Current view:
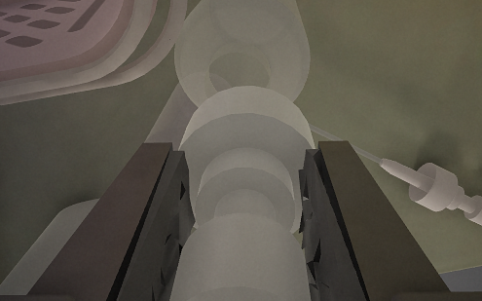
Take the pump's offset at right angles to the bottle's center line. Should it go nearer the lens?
No
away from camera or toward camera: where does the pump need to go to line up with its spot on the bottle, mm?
away from camera, 3.4 mm
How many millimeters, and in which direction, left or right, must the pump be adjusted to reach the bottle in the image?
4.7 mm, left
